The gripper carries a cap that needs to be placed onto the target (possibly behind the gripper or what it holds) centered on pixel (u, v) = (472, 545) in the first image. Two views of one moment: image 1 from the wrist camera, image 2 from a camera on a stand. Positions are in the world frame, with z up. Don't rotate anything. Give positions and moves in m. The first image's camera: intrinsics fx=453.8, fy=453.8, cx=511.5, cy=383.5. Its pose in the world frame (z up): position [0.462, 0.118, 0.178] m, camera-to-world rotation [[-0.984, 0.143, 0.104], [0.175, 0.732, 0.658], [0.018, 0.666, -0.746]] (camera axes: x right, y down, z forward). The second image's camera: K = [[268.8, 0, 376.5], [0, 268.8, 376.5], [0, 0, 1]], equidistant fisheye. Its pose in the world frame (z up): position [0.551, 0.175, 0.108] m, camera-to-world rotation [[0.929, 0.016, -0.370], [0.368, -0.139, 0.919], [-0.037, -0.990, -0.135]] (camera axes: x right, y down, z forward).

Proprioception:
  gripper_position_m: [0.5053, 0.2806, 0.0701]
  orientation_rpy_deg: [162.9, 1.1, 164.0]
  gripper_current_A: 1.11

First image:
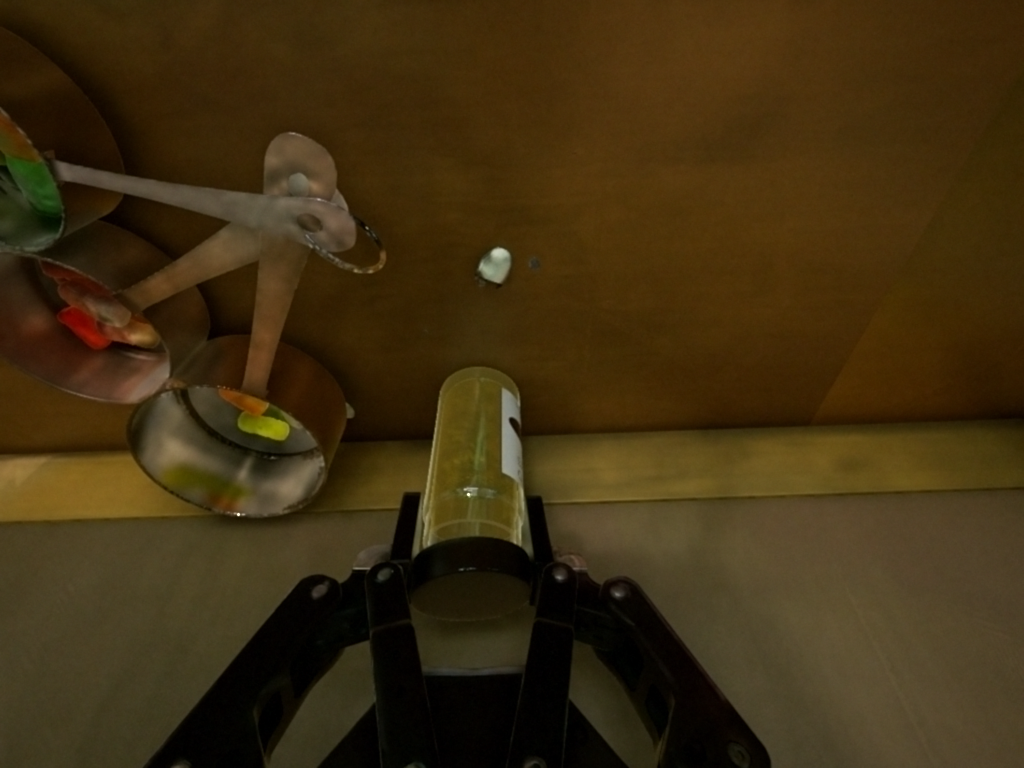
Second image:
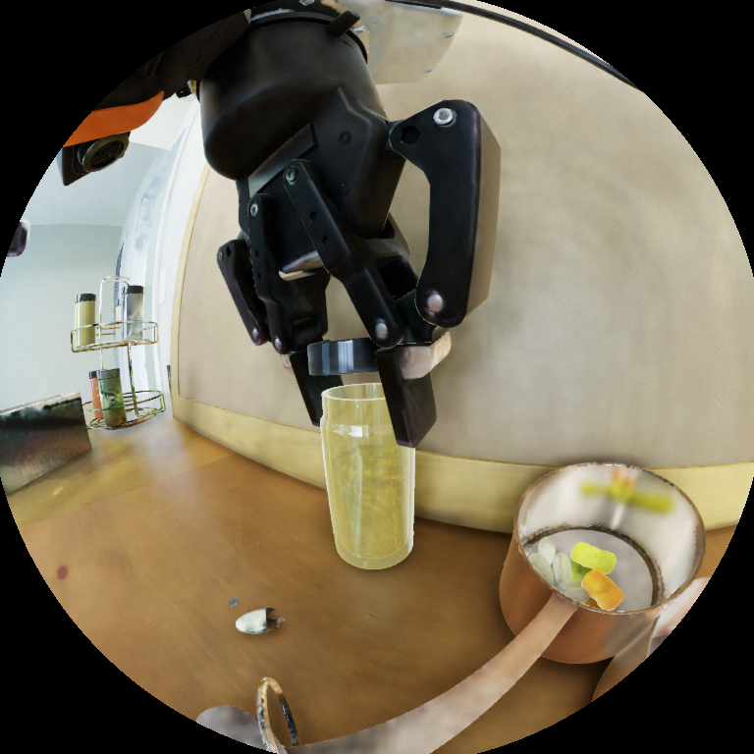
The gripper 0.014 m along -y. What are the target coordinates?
[0.5053, 0.2666, 0.0701]

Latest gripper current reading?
1.11 A

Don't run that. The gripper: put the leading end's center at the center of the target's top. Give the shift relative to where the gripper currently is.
[0.0005, 0.0021, -0.0092]
